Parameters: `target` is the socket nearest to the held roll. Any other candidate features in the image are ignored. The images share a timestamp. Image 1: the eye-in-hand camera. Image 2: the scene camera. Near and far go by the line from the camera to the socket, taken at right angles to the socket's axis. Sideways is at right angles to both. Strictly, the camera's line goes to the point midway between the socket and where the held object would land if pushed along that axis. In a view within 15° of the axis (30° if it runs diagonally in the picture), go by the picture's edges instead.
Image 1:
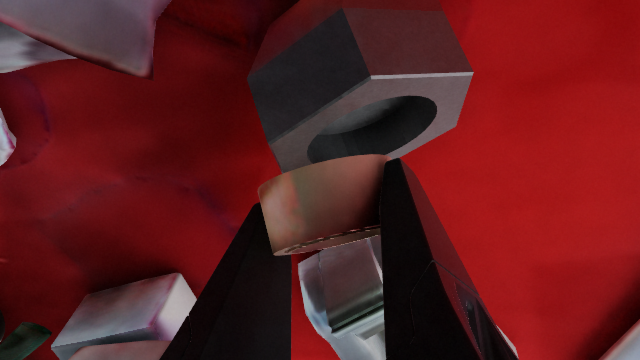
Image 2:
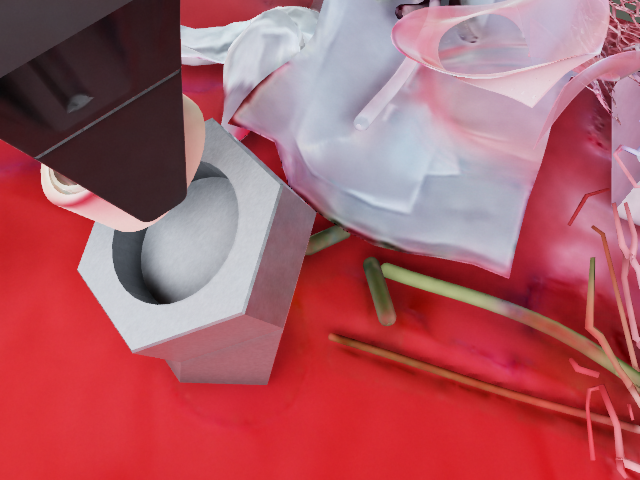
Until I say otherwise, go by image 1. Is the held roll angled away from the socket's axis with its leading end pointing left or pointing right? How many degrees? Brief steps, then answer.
Leading end at (324, 174)
10 mm back along its center line: (334, 210)
If it were straight, that would be at (336, 208)
The difference has a component of 3.2 px left
At about 3.85 px/mm, that's 3.2 / 3.85 = 0.8 mm
Its tail end leans asin(0.8 / 10) = 5° that way, so its leading end points right
Answer: 5° right
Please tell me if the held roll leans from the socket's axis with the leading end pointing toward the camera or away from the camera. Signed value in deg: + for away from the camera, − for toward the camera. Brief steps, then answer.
Leading end at (324, 174)
10 mm back along its center line: (334, 210)
If it were straight, that would be at (336, 208)
The difference has a component of 1.4 px away from the camera
At about 1.11 px/mm, that's 1.4 / 1.11 = 1.3 mm
Its tail end leans asin(1.3 / 10) = 7° that way, so its leading end points toward the camera
Answer: -7
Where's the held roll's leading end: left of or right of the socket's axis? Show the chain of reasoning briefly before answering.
Leading end at (324, 174), socket at (372, 134)
Gap along the axis ≈ 6.5 mm
Pushed straight in, it lands at (316, 152)
Its miss has a component of 58.3 px left
Scale that way ≈ 3.72 px/mm
Offset = 58.3 / 3.72 = 15.7 mm
Answer: left
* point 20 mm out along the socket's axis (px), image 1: (399, 201)
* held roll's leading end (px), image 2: (152, 163)
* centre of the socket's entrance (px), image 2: (172, 229)
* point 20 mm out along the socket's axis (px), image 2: (115, 201)
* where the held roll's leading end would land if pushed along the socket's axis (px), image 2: (168, 173)
